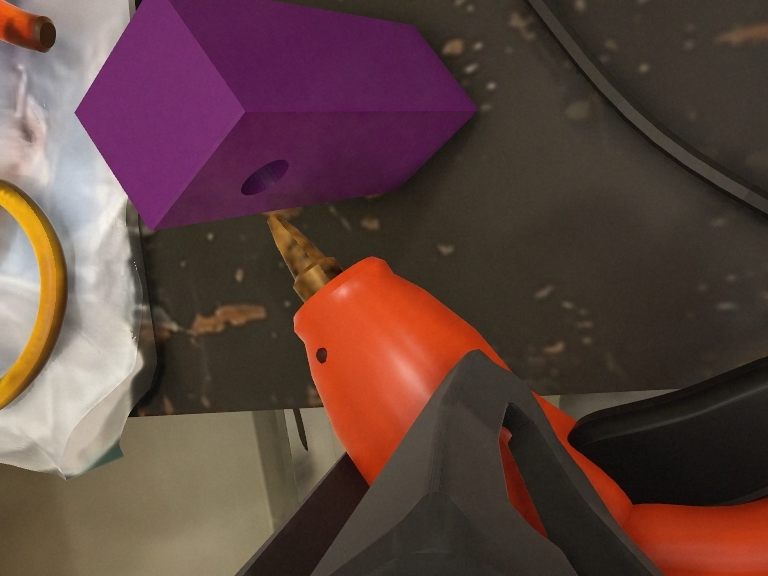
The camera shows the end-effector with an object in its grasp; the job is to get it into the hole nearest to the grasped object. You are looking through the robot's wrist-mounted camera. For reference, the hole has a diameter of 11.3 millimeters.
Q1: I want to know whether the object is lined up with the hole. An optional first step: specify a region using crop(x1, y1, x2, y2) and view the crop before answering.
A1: crop(170, 130, 430, 390)
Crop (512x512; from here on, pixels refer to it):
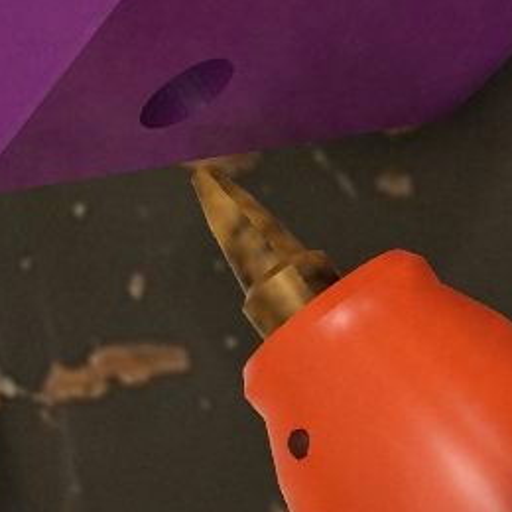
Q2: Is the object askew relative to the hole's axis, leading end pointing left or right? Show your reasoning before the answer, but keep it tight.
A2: Leading end at x=201, y=172
30 mm back along its center line: x=380, y=409
If it were straight, that would be at x=366, y=416
The difference has a component of 14.5 px right
At about 10.27 px/mm, that's 14.5 / 10.27 = 1.4 mm
Its back end leans asin(1.4 / 30) = 3° that way, so its leading end points left
Answer: Left
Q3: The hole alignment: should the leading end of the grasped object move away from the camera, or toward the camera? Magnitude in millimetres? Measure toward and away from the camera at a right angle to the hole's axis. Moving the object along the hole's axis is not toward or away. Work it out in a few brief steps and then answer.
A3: Leading end at x=201, y=172, hole at x=187, y=94
Gap along the axis ≈ 8.7 mm
Pushed straight in, it lands at x=155, y=104
Its miss has a component of 9.0 px toward the camera
Scale that way ≈ 3.77 px/mm
Offset = 9.0 / 3.77 = 2.4 mm
Answer: Away, 2.4 mm
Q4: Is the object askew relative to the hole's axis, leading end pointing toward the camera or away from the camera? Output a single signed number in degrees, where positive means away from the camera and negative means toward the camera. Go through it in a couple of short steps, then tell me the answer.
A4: Leading end at x=201, y=172
30 mm back along its center line: x=380, y=409
If it were straight, that would be at x=366, y=416
The difference has a component of 2.8 px away from the camera
At about 1.53 px/mm, that's 2.8 / 1.53 = 1.8 mm
Its back end leans asin(1.8 / 30) = 3° that way, so its leading end points toward the camera
Answer: -3
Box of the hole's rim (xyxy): [139, 58, 234, 128]
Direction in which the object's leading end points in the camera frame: [-0.60, -0.79, 0.12]
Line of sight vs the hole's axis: 68°
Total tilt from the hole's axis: 4°
